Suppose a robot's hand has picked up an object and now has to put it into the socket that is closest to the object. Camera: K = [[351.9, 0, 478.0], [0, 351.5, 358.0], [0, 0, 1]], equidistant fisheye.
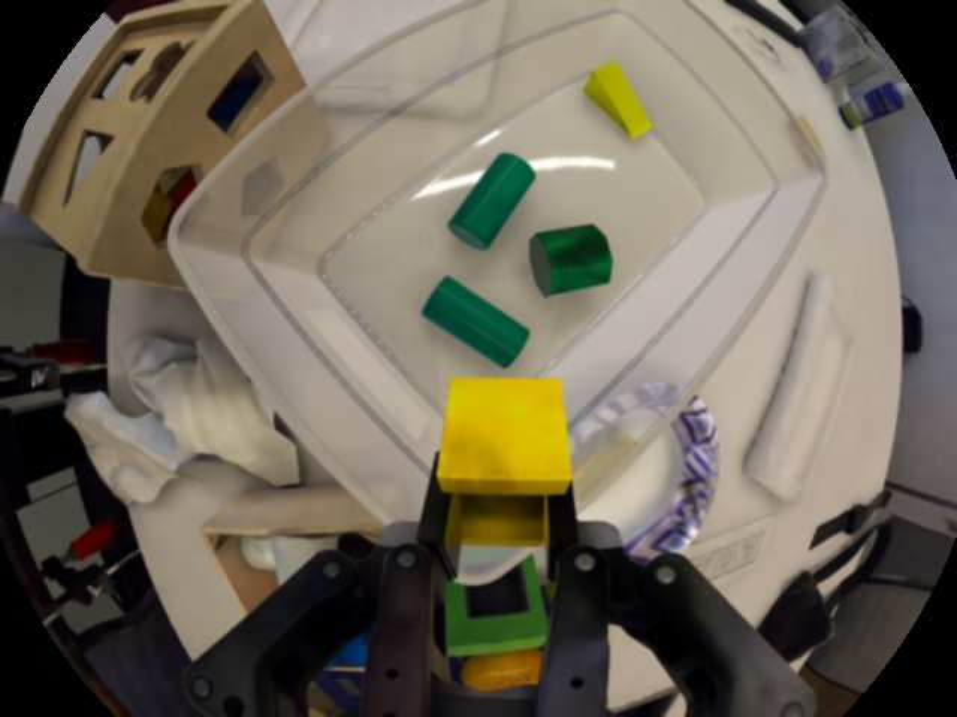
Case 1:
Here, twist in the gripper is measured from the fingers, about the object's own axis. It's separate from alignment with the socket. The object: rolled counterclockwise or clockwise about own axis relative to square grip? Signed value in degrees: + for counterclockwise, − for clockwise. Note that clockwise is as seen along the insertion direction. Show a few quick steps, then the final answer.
Across its leading end, its midline runs from (462, 508) to (541, 509)
Square in the fingers, that would run from (462, 508) to (541, 509)
So it's rolled about 0°
So: 0
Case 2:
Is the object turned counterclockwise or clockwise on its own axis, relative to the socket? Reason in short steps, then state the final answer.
Across its leading end, its midline runs from (462, 508) to (541, 509)
Matched to the socket, that would run from (462, 514) to (540, 504)
So it's rolled about 9° clockwise
So: Clockwise
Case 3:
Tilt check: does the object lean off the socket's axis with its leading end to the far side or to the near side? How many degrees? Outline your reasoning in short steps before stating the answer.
If it were straight, the object would be seen about 33° from end-on
It's seen about 20° from end-on
Its tail end leans 33 - 20 = 13° to the near side, so its leading end points to the far side
So: Far side, 13 degrees
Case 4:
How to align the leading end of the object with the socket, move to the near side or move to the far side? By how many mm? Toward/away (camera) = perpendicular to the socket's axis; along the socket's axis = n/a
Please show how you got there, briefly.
Leading end at (501, 509), socket at (495, 588)
Gap along the axis ≈ 75.4 mm
Pushed straight in, it lands at (496, 581)
Its miss has a component of 7.2 px to the far side
Scale that way ≈ 1.63 px/mm
Offset = 7.2 / 1.63 = 4.4 mm
So: Near side, 4.4 mm
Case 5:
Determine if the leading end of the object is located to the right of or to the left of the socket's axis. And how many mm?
Right, 0.3 mm
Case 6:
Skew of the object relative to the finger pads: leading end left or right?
Left
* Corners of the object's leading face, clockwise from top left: (465, 474), (540, 475), (542, 547), (459, 545)
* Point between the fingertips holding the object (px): (503, 473)
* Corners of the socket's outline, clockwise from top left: (464, 566), (519, 561), (528, 610), (469, 616)
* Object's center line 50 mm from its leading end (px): (504, 441)
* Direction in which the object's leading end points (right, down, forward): [0.04, 0.71, 0.71]
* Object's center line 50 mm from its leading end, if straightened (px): (507, 410)
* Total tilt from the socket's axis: 13 degrees
